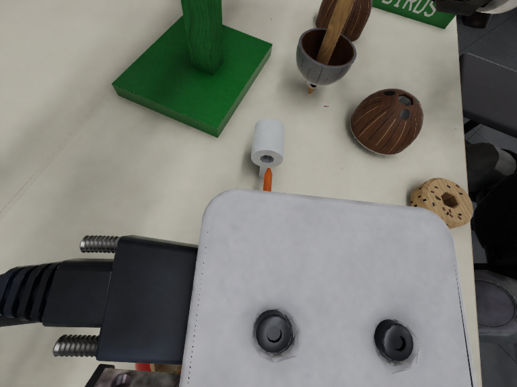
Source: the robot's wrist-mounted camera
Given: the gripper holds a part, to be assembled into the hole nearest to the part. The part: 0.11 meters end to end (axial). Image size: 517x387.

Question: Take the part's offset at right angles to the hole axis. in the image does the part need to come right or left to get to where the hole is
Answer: left
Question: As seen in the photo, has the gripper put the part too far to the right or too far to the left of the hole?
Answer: It has put it too far to the right.
